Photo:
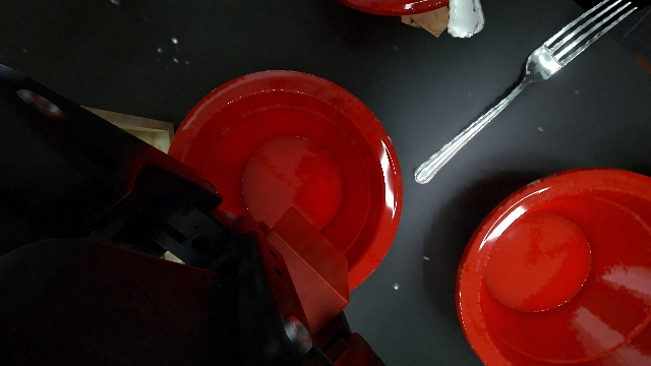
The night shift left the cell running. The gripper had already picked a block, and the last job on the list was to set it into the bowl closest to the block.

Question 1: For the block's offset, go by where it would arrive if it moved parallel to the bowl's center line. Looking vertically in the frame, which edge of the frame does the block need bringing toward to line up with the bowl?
The top edge
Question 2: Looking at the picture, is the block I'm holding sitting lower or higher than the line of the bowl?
lower
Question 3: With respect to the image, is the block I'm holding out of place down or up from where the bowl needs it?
down
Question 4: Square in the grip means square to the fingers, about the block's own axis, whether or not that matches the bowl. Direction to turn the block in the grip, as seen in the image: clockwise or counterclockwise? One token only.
clockwise
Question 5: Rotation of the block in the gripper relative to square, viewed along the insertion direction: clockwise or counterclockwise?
Counterclockwise
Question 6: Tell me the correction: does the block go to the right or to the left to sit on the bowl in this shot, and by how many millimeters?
To the left, 16.5 millimeters
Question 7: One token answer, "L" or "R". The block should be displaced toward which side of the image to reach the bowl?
L
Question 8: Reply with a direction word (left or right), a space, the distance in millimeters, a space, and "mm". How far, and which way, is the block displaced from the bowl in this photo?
right 16.5 mm
